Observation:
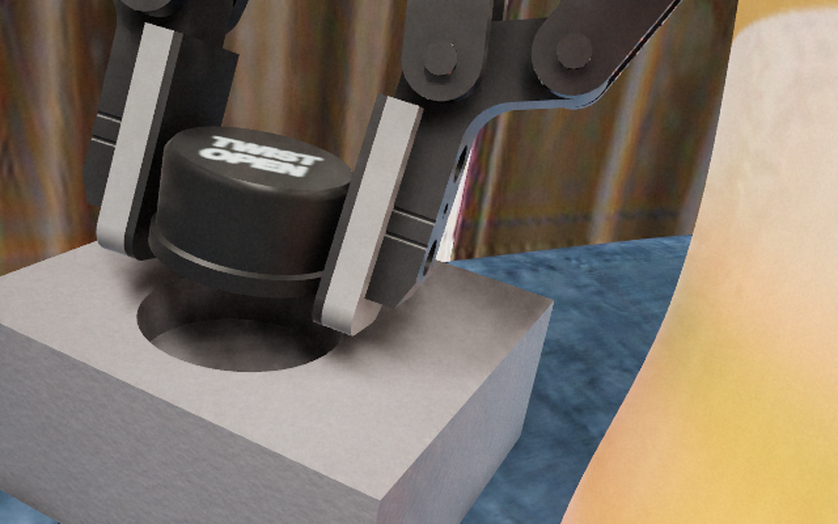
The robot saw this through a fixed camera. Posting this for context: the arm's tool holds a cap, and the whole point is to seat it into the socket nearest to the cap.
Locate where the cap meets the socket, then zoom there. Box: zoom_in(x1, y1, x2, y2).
zoom_in(60, 50, 470, 460)
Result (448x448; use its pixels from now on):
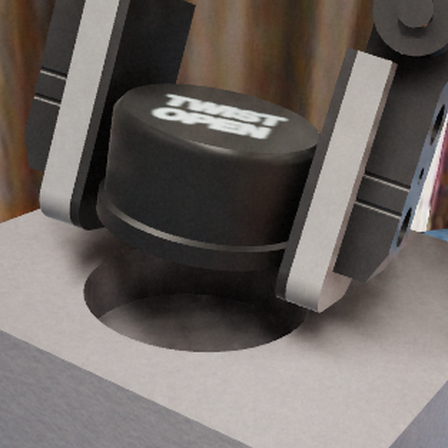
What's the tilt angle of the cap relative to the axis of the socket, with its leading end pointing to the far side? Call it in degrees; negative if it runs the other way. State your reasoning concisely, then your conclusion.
If it were straight, the cap would be seen about 65° from end-on
It's seen about 67° from end-on
Its top leans 67 - 65 = 2° to the far side, so its leading end points to the near side
Answer: -2
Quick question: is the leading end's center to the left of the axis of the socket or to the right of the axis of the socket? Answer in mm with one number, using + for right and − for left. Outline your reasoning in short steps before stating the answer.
Leading end at (207, 221), socket at (199, 292)
Gap along the axis ≈ 12.6 mm
Pushed straight in, it lands at (201, 292)
Its miss has a component of 1.1 px right
Scale that way ≈ 6.38 px/mm
Offset = 1.1 / 6.38 = 0.2 mm
Answer: +0.2
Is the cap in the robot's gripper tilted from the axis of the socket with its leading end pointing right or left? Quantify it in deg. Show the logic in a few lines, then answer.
Leading end at (207, 221)
10 mm back along its center line: (218, 161)
If it were straight, that would be at (212, 160)
The difference has a component of 6.1 px right
At about 6.79 px/mm, that's 6.1 / 6.79 = 0.9 mm
Its top leans asin(0.9 / 10) = 5° that way, so its leading end points left
Answer: Left, 5°
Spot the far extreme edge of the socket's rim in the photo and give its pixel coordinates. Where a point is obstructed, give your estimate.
(204, 243)
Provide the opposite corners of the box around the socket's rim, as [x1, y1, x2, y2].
[83, 243, 310, 352]
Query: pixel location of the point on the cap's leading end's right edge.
(311, 238)
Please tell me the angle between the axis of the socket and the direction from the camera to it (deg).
61°
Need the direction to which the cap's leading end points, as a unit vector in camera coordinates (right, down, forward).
[-0.24, 0.90, 0.37]
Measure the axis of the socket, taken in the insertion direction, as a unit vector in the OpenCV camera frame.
[-0.16, 0.90, 0.40]
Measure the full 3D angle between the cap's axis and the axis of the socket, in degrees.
5°
